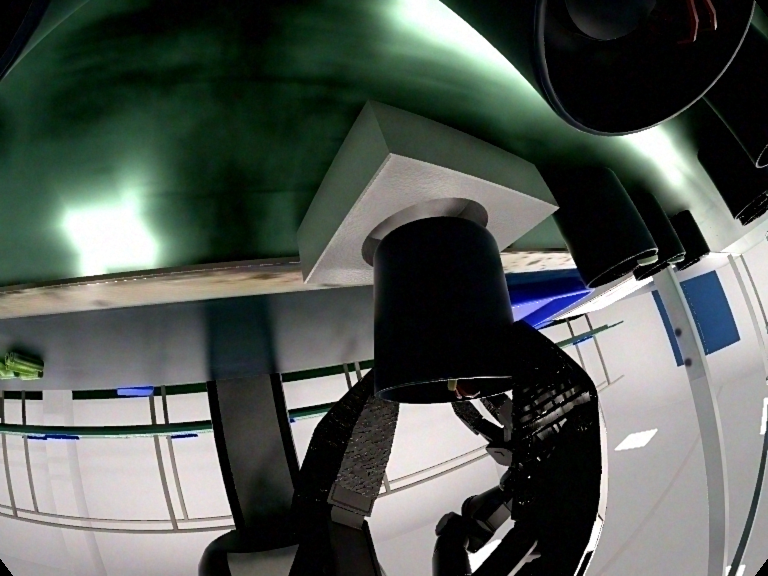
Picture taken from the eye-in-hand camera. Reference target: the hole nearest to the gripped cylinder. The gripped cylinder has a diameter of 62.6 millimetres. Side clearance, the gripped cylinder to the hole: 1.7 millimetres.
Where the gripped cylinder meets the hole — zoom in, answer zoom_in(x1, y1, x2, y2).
zoom_in(250, 140, 590, 480)
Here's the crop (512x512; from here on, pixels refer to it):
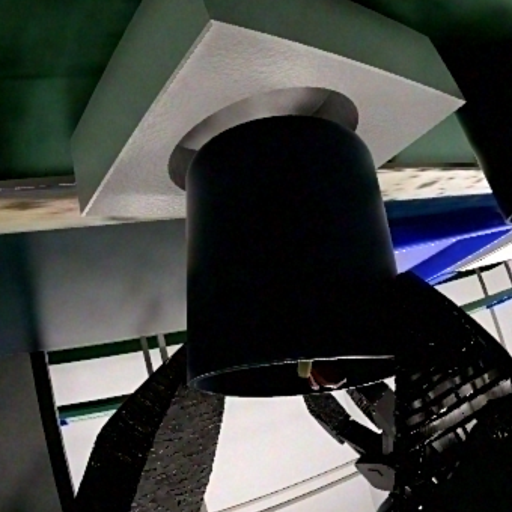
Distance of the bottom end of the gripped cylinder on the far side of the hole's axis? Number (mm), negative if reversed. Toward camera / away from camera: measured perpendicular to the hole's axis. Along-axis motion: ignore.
5.2
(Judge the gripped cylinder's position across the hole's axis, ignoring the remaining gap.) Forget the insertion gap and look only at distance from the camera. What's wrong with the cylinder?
Too far from the camera.
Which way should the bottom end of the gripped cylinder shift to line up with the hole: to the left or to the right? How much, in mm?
Left, 1.8 mm
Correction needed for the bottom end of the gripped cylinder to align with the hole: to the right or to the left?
Left
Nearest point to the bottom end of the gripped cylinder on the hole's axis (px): (272,168)
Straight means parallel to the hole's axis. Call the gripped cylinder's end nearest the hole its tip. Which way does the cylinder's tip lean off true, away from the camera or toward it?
Away
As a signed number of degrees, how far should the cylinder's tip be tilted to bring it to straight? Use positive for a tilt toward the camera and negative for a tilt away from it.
+9.8°
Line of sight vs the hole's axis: 62.8°
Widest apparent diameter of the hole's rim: 199 px
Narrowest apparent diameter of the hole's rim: 94 px
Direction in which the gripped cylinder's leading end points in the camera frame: [-0.02, -0.88, 0.47]
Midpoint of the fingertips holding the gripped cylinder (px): (306,293)
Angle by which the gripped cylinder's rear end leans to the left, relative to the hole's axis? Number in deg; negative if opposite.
10.4
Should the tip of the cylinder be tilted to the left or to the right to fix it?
The tip should be tilted to the left.
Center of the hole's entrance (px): (265,149)
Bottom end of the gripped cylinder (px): (279,173)
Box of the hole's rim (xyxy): [167, 86, 358, 196]
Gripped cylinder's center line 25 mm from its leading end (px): (287,240)
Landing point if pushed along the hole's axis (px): (273,154)
